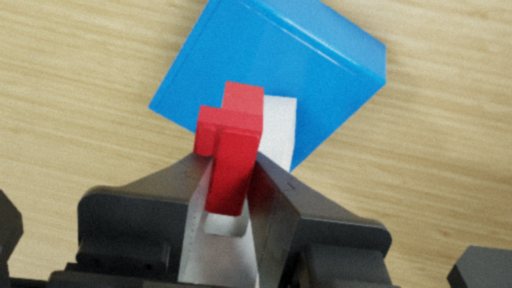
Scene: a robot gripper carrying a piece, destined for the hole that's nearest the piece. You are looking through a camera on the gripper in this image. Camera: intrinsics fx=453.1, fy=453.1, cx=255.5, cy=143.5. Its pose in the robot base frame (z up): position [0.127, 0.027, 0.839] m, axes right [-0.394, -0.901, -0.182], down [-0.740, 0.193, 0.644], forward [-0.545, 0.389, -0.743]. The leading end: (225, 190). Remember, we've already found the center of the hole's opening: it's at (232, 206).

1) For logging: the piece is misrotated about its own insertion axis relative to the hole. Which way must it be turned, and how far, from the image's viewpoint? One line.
clockwise 9.2 degrees
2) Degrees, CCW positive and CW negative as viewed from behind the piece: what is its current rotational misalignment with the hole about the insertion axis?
9.2°
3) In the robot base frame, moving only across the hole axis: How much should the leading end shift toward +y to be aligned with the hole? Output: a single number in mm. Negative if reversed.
-2
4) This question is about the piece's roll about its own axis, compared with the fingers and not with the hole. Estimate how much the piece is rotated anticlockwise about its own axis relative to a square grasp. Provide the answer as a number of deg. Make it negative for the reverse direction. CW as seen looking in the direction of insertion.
-2.1
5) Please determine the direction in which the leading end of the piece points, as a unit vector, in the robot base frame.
[-0.82, 0.56, 0.04]
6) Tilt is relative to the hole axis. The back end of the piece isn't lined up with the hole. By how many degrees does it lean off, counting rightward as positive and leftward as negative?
+11.9°
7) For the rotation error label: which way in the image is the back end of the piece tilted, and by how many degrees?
Right, 11.9°
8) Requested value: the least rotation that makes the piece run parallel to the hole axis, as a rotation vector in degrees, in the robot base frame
[-1, -2, 12]
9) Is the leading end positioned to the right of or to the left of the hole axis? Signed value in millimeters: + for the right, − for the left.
-3
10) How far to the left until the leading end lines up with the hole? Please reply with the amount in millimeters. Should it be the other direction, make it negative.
-3
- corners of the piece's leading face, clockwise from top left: (211, 164), (244, 169), (240, 219), (203, 214)
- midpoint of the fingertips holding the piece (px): (234, 154)
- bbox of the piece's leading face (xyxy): [203, 164, 244, 219]
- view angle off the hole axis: 41.6°
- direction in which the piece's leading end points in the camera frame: [-0.19, 0.74, 0.64]
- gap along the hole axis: 11 mm
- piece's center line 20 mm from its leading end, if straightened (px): (222, 157)
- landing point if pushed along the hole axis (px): (226, 206)
